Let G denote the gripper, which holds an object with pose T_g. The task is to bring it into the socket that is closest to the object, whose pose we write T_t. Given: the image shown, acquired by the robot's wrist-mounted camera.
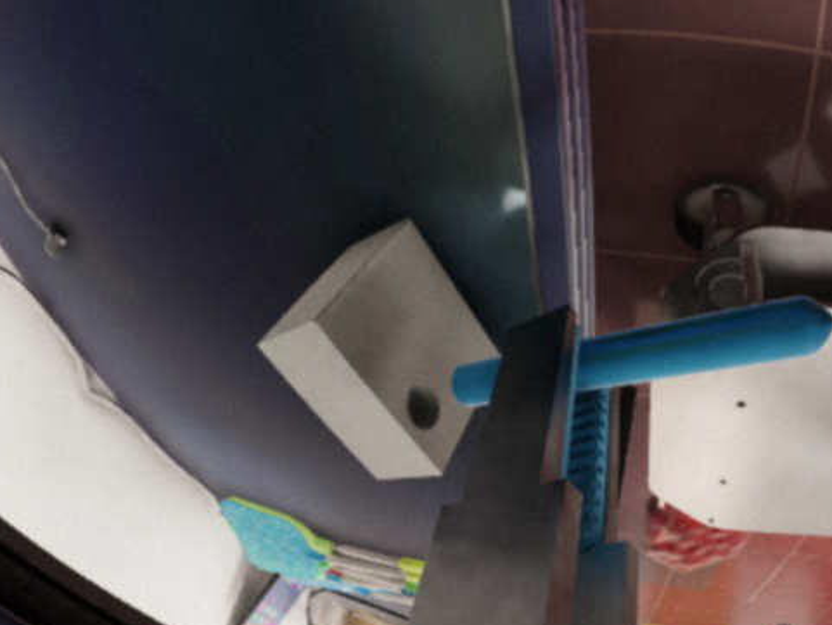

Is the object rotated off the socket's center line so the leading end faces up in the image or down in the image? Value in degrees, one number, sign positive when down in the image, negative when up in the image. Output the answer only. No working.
-1

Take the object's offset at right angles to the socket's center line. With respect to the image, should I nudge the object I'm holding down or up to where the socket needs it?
down

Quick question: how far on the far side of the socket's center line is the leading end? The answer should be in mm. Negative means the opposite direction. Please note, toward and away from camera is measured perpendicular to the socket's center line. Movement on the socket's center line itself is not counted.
-4.4

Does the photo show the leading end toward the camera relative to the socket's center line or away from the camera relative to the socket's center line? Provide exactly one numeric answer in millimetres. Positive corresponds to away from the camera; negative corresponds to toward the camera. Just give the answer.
-4.4

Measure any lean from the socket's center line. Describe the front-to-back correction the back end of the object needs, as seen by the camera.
Leaning away from the camera

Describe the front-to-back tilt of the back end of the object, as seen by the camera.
Leaning toward the camera
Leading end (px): [465, 385]
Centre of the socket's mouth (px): [423, 406]
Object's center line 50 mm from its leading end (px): [630, 356]
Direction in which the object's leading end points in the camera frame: [-0.78, 0.14, 0.61]
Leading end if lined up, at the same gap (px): [477, 396]
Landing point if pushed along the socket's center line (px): [411, 396]
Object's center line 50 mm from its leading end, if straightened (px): [635, 350]
